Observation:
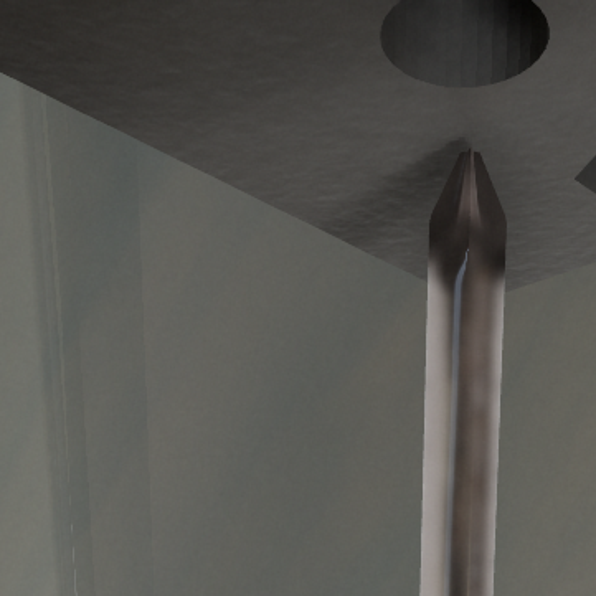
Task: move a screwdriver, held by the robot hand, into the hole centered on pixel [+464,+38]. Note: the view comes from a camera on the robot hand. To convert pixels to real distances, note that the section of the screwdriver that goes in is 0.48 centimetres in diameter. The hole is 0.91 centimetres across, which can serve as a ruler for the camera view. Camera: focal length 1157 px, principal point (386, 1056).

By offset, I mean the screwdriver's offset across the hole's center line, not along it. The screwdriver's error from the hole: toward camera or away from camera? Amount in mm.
Away from camera, 9.0 mm.
